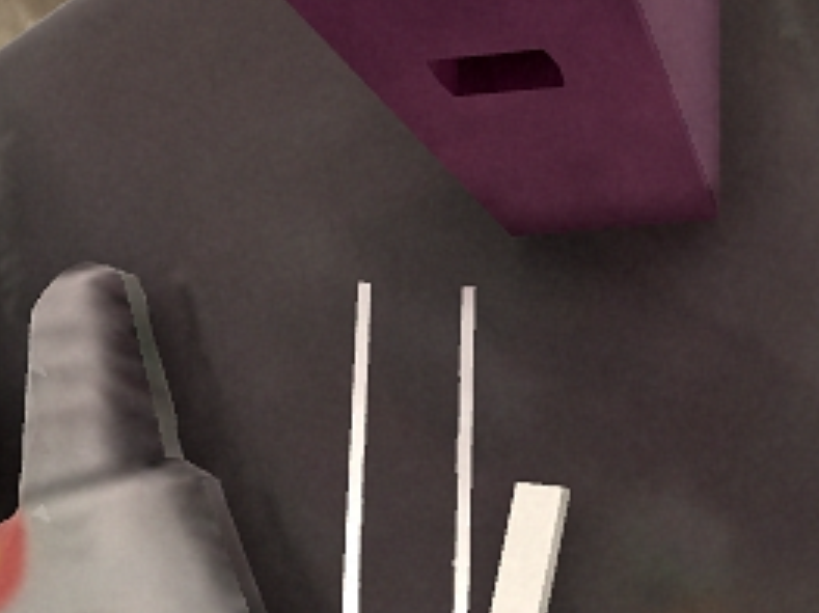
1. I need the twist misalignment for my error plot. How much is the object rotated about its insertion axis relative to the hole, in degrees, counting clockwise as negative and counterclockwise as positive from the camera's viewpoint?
-20.2°
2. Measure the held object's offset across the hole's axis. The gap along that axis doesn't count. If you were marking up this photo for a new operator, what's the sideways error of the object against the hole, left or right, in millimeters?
Left, 5.8 mm
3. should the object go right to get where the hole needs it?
yes
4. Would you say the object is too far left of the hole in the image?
Yes
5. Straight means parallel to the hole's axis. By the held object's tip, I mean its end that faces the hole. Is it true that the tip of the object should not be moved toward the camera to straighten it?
No
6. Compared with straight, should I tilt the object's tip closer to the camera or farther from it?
Closer to the camera.
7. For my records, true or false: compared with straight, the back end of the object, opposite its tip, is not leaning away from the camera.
True
